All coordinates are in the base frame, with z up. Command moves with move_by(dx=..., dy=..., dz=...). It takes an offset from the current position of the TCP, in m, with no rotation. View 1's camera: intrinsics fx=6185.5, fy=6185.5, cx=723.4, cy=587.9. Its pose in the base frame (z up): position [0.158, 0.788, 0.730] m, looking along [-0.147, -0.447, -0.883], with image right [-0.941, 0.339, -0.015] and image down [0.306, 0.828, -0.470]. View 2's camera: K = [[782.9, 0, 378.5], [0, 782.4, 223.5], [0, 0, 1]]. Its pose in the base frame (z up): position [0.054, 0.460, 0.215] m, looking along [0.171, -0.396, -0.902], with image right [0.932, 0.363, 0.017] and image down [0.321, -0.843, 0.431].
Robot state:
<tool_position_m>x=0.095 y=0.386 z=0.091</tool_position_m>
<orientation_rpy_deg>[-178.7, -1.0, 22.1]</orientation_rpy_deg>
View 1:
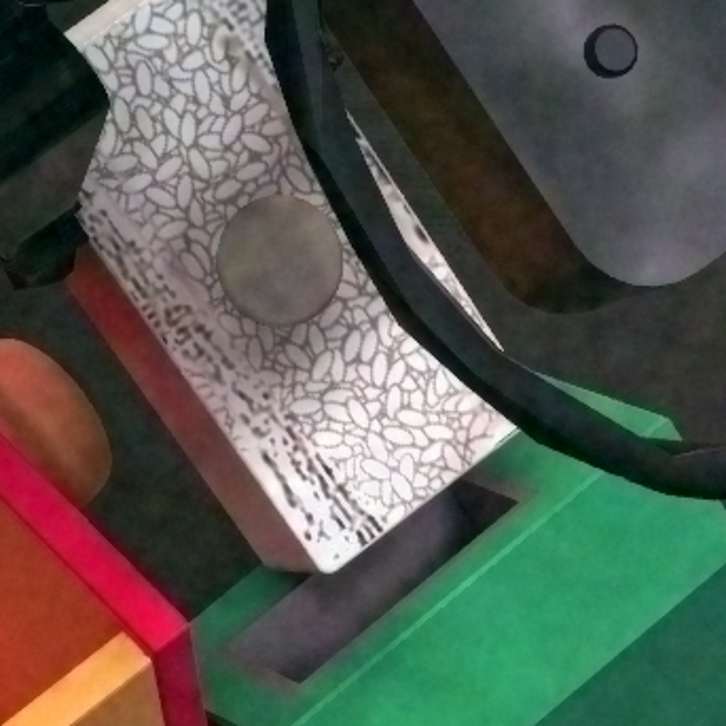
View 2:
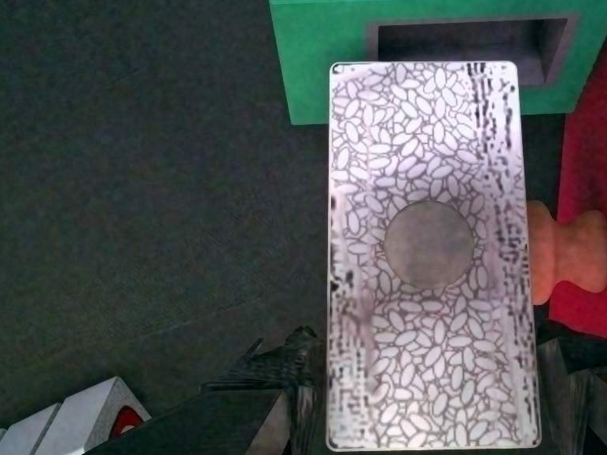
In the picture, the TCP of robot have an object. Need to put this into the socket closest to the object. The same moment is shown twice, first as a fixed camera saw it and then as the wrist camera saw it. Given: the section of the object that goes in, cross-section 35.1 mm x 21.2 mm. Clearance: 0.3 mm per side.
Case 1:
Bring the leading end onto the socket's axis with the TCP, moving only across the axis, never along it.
move_by(dx=0.009, dy=0.005, dz=0.000)
